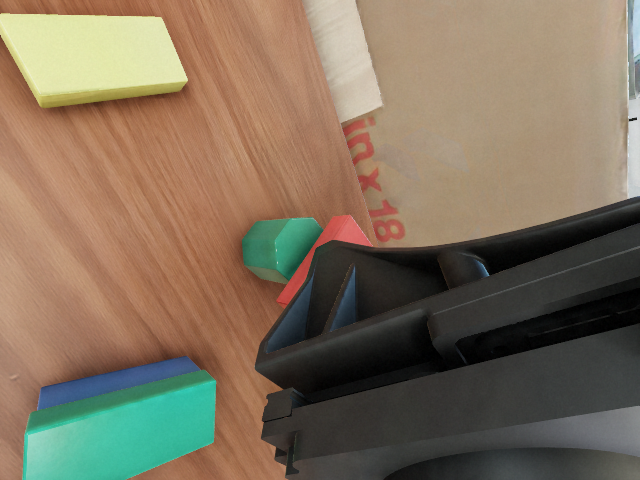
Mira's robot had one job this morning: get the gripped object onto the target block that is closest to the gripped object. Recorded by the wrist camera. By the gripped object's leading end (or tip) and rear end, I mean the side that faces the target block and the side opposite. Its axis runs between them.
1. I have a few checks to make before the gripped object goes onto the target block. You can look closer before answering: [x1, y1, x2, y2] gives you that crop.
[200, 190, 390, 380]
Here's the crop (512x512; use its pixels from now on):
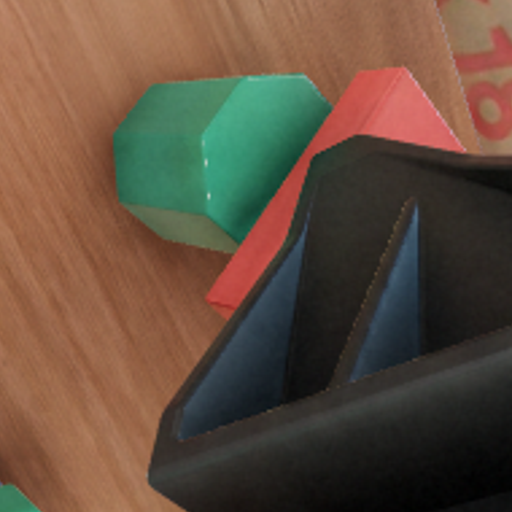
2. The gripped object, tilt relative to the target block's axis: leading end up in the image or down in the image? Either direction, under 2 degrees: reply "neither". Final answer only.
neither
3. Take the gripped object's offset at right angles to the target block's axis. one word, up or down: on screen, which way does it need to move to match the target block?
up
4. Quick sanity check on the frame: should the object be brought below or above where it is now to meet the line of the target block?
Above
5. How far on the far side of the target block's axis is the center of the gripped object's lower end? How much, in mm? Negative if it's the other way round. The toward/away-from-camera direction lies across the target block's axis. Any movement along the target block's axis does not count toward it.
+10
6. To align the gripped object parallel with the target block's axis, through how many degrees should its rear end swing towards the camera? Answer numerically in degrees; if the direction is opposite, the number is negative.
+0.5
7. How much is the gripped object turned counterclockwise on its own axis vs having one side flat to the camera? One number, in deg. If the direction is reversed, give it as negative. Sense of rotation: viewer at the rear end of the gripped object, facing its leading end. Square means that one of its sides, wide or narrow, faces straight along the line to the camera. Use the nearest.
-32.6
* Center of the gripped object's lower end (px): [325, 218]
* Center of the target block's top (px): [281, 164]
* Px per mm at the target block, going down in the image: 4.8
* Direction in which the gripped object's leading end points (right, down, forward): [-0.66, 0.00, 0.75]
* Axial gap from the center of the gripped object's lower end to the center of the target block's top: 5 mm
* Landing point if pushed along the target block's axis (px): [311, 216]
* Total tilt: 0.9 degrees
